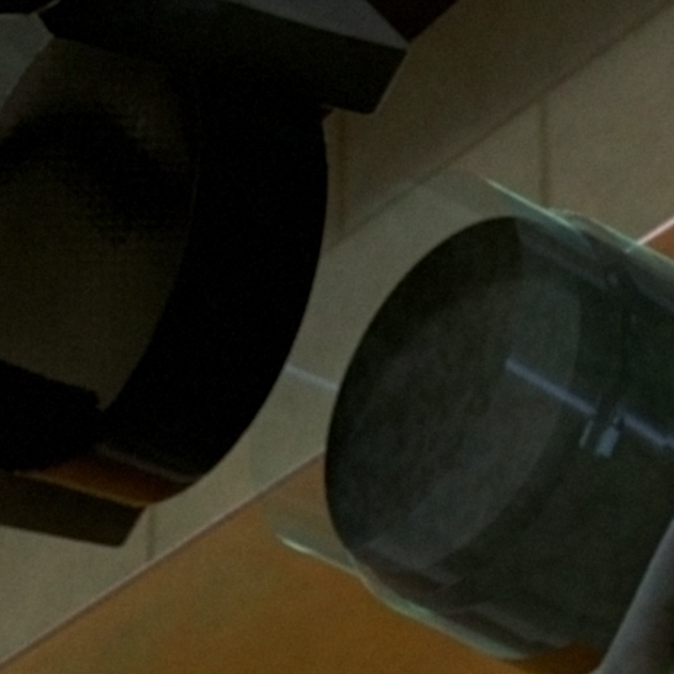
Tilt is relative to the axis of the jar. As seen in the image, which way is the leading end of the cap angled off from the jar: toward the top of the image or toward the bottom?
top
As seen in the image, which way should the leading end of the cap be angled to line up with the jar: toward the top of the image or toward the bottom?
bottom
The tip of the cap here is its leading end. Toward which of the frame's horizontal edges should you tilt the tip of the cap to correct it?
Toward the bottom edge
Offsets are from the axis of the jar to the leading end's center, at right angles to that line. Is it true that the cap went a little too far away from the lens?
No
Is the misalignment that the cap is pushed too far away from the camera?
No
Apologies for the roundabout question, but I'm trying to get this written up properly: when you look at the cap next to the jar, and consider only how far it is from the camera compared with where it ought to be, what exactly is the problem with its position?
It's too close to the camera
